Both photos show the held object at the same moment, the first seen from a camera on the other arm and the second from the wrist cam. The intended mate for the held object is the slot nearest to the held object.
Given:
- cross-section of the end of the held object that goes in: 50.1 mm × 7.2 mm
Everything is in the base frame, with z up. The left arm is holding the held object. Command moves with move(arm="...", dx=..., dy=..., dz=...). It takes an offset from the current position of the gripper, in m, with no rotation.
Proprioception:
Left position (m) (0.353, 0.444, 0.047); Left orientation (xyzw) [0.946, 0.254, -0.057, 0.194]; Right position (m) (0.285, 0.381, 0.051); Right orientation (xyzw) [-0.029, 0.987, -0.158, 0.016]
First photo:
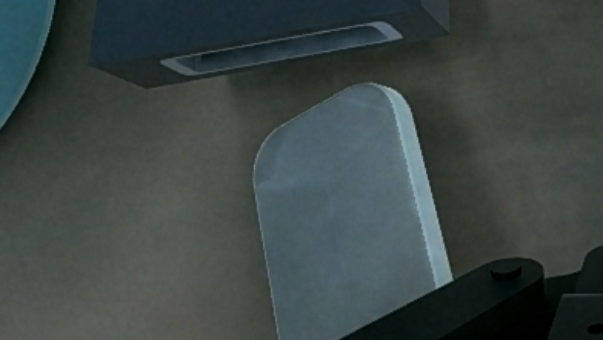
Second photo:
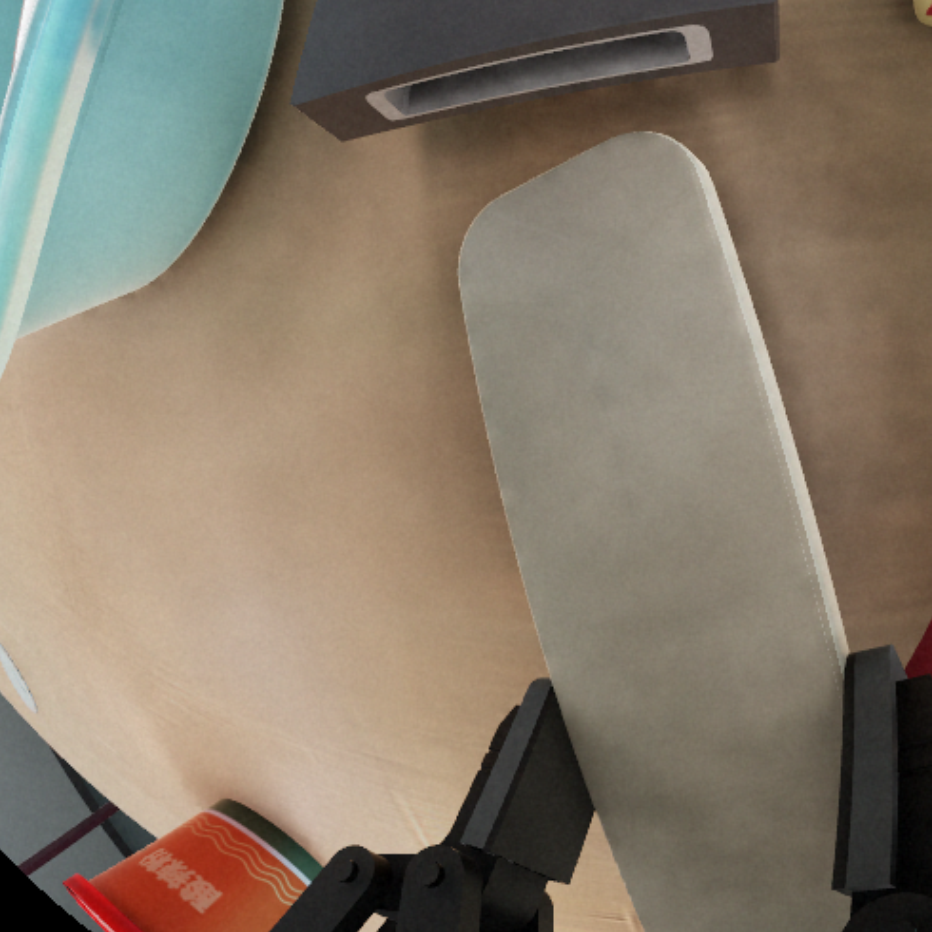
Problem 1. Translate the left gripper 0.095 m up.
move(arm="left", dx=0.000, dy=0.000, dz=0.095)
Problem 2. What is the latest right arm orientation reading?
[-0.029, 0.987, -0.158, 0.016]
